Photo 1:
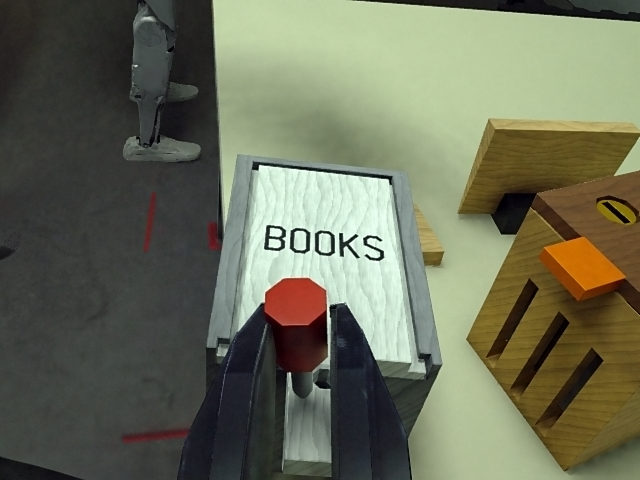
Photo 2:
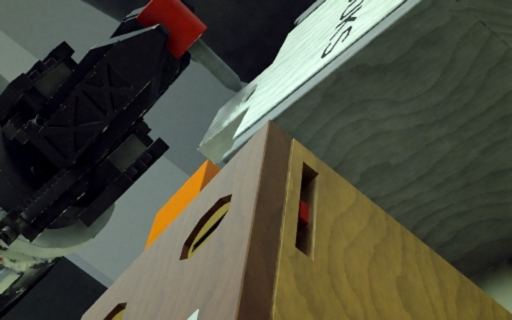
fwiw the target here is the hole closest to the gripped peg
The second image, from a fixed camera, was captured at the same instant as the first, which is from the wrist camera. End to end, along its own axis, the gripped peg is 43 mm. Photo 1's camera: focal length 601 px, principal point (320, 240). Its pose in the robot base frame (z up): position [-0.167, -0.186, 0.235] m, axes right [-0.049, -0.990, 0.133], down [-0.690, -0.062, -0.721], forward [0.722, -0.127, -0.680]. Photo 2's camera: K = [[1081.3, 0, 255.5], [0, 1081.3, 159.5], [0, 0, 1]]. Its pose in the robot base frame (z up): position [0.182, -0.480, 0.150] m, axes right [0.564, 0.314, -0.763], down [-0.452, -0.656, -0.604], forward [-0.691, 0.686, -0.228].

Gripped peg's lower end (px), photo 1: (303, 394)
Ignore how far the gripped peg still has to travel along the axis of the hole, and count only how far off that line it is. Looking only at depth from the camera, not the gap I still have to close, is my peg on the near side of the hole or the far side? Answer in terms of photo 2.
It's on the far side.
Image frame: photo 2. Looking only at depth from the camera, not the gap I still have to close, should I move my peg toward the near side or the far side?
Toward the near side.
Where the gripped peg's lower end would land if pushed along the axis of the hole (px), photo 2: (243, 92)
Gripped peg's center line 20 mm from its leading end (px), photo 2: (198, 49)
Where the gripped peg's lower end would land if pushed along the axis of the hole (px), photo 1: (302, 397)
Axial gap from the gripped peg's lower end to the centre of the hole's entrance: 1.6 mm
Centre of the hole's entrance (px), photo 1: (325, 376)
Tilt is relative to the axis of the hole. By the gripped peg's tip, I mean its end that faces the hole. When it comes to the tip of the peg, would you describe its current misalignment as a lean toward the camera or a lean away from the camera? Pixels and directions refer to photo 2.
Toward
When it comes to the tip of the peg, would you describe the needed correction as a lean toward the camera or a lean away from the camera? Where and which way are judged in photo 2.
Away
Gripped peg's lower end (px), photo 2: (240, 89)
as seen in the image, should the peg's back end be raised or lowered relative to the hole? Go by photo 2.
it should be lowered.
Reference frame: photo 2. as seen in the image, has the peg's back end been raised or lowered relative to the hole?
it's been raised.
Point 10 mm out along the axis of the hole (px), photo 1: (329, 357)
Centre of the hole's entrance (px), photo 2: (248, 94)
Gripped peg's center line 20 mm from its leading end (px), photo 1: (300, 355)
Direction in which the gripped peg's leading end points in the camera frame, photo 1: [0.02, 0.71, 0.70]
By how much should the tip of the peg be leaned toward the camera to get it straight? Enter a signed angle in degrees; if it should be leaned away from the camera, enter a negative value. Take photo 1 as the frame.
3°
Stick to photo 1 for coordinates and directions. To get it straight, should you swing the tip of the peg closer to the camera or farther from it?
closer
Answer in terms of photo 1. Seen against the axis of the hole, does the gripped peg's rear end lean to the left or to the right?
Left
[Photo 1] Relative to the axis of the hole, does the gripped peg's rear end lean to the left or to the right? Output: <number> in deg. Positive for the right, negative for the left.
-8
